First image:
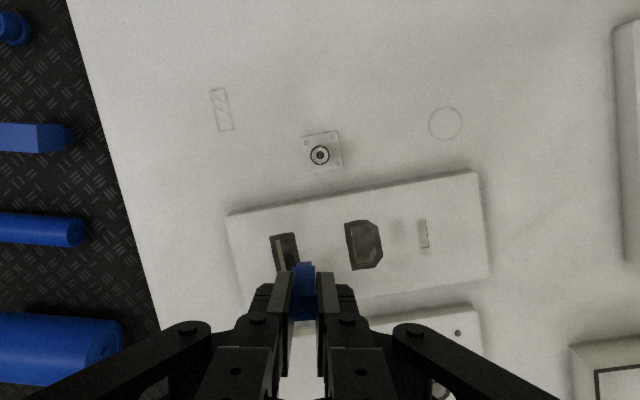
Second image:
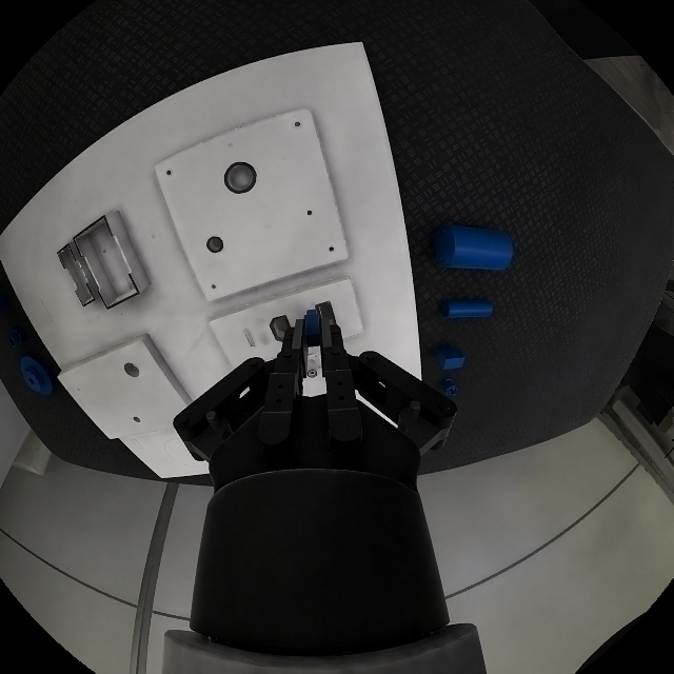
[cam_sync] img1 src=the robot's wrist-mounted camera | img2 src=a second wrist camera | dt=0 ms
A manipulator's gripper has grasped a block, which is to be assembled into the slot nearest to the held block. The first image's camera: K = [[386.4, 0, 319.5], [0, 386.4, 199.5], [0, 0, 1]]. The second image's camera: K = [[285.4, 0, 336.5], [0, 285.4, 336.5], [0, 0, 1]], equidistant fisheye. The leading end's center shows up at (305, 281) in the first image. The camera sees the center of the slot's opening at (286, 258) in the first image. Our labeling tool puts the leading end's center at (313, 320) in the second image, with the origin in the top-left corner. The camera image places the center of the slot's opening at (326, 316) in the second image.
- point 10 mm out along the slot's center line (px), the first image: (283, 265)
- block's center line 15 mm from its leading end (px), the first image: (305, 296)
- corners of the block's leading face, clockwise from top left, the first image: (296, 262), (311, 261), (315, 300), (300, 301)
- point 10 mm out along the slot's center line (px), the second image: (327, 322)
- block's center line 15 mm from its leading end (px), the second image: (313, 331)
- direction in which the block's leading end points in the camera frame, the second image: [-0.06, -0.55, 0.83]
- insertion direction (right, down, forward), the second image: [-0.14, -0.53, 0.83]
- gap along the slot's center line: 1.42 cm
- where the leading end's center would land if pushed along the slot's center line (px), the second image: (312, 311)
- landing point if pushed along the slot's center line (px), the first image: (308, 269)
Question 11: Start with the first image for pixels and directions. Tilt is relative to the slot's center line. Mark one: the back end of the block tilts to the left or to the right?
right
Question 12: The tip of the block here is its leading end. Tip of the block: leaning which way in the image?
Left
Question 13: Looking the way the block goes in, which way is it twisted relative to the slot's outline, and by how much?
Clockwise, 6.3°
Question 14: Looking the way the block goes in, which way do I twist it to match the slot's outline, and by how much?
Counterclockwise, 6.3°
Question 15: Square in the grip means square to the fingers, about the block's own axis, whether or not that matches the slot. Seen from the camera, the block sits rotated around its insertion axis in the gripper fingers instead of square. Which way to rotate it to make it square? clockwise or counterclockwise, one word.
clockwise
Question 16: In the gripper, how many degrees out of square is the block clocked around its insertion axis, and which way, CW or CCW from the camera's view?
5.8° CCW
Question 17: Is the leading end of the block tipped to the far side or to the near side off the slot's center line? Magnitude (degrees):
2.2° to the far side
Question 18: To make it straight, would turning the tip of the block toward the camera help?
Yes
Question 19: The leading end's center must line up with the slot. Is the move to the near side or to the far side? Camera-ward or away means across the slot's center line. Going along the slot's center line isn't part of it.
near side
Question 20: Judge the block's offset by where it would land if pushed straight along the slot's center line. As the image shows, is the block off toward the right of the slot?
Yes
